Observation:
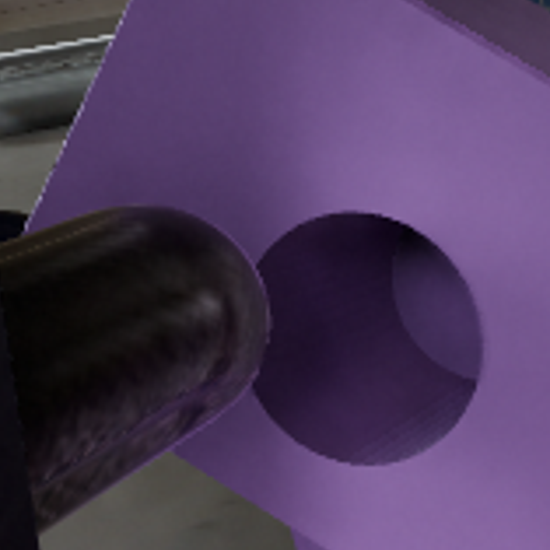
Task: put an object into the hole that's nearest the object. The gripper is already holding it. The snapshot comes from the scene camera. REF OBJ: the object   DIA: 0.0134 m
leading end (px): (187, 300)
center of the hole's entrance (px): (359, 340)
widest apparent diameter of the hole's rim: 259 px
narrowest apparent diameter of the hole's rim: 237 px
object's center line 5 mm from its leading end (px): (131, 328)
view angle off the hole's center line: 30°
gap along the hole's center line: 9 mm
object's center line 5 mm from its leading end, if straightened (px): (131, 317)
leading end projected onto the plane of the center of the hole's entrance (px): (273, 275)

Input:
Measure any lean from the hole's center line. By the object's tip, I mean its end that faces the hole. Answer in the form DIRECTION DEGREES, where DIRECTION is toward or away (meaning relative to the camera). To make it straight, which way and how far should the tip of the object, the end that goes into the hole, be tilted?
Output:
away 3

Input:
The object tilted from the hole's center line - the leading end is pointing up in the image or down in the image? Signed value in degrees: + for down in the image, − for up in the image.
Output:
-7

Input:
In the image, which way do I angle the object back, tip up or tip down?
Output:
Tip down

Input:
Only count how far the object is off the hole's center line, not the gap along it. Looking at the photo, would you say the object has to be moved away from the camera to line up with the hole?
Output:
No

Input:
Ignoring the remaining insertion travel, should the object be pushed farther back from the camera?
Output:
No.
